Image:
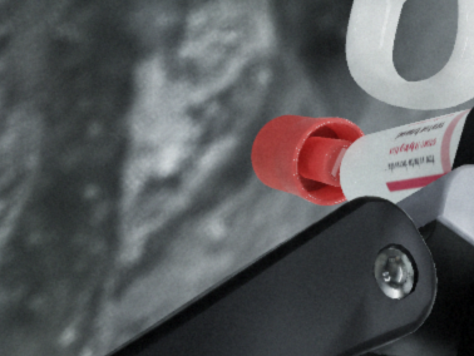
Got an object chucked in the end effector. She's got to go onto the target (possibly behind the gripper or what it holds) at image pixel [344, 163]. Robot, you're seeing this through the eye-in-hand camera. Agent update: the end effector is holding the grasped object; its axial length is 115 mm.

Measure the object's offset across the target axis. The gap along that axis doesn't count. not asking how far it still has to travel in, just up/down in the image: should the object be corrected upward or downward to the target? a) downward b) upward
b
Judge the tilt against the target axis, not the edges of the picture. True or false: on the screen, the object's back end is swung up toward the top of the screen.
True
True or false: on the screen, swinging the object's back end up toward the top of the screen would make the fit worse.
True
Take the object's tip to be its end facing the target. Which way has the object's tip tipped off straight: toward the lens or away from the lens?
Away from the lens, by 5°.
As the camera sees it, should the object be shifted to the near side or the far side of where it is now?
the near side
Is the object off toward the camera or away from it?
away
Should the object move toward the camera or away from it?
toward
